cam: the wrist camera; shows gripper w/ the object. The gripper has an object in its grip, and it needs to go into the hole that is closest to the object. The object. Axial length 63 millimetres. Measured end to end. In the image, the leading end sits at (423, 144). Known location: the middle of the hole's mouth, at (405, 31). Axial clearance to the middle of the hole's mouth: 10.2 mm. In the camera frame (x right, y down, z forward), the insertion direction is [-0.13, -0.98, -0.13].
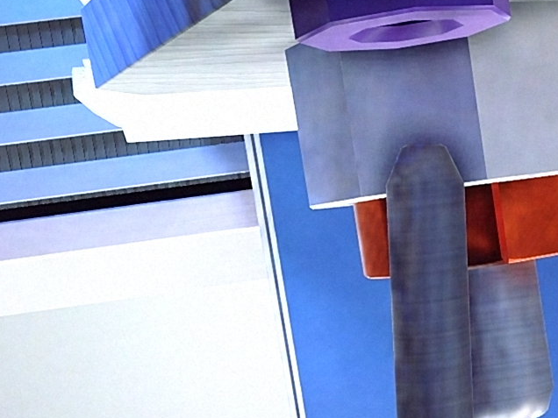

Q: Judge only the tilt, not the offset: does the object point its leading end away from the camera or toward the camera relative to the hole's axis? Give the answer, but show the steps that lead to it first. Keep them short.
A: Leading end at (423, 144)
20 mm back along its center line: (433, 367)
If it were straight, that would be at (455, 364)
The difference has a component of 0.9 px toward the camera
At about 1.52 px/mm, that's 0.9 / 1.52 = 0.6 mm
Its rear end leans asin(0.6 / 20) = 2° that way, so its leading end points away from the camera
Answer: Away
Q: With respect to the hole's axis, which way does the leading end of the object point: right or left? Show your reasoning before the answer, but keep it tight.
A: Leading end at (423, 144)
20 mm back along its center line: (433, 367)
If it were straight, that would be at (455, 364)
The difference has a component of 22.5 px left
At about 11.0 px/mm, that's 22.5 / 11.0 = 2.0 mm
Its rear end leans asin(2.0 / 20) = 6° that way, so its leading end points right
Answer: Right
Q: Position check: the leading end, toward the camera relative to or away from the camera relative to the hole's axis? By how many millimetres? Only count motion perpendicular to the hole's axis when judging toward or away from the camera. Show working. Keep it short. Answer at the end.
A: Leading end at (423, 144), hole at (405, 31)
Gap along the axis ≈ 10.2 mm
Pushed straight in, it lands at (406, 28)
Its miss has a component of 3.1 px toward the camera
Scale that way ≈ 1.85 px/mm
Offset = 3.1 / 1.85 = 1.7 mm
Answer: Toward, 1.7 mm
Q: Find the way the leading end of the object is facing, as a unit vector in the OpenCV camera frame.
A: [-0.04, -1.00, -0.09]
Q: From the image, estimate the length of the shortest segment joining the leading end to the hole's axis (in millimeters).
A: 1.7 mm
